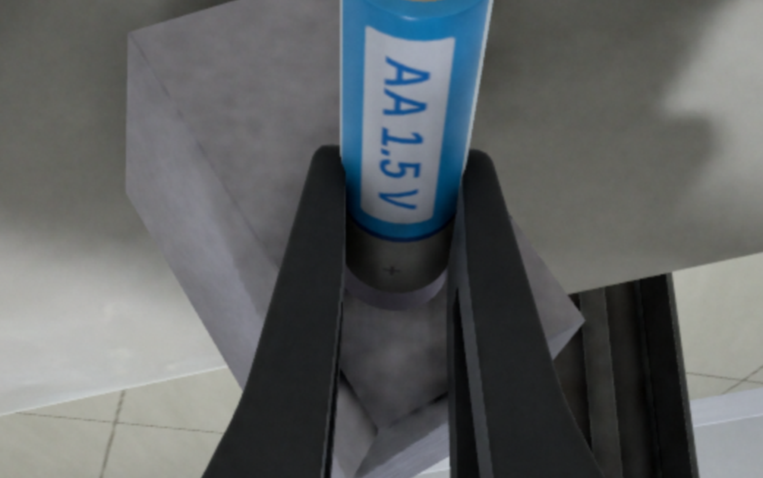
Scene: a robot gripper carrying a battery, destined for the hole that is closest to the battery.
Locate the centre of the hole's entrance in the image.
[390, 257]
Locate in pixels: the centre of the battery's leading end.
[396, 251]
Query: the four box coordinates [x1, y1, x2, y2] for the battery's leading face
[341, 206, 449, 299]
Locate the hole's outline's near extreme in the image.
[369, 305]
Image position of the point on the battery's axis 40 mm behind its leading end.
[413, 36]
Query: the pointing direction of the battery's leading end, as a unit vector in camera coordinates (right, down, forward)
[-0.11, 0.53, 0.84]
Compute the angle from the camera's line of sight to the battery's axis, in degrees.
31°
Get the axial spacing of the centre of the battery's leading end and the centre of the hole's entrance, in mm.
4.9 mm
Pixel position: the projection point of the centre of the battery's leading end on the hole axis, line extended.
[398, 238]
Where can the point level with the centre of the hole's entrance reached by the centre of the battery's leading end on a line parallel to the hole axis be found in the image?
[388, 269]
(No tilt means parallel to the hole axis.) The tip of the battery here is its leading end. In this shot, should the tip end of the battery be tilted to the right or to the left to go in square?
It should be tilted to the left.
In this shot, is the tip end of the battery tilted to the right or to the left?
It's tilted to the right.
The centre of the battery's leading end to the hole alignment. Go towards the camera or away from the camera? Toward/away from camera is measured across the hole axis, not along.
Away
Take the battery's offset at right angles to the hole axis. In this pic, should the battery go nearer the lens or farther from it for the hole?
Farther
